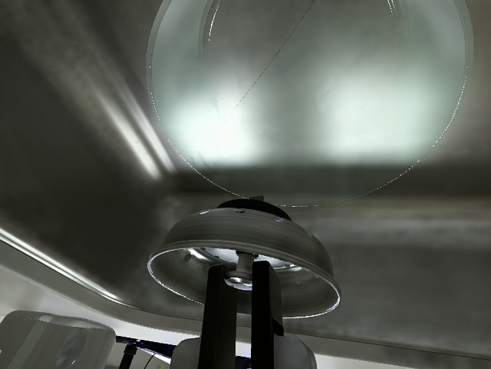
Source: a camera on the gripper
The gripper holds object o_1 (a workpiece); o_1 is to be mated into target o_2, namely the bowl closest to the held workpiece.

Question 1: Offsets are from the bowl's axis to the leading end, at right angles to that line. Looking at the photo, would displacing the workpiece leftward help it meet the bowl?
No
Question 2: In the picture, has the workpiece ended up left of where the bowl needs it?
Yes
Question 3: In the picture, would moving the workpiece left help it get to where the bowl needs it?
No
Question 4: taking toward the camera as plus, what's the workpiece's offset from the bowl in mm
-30 mm
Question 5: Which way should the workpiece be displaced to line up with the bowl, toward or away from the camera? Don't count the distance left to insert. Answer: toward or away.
toward
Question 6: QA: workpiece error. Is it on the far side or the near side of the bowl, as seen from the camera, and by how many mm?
Far side, 30 mm
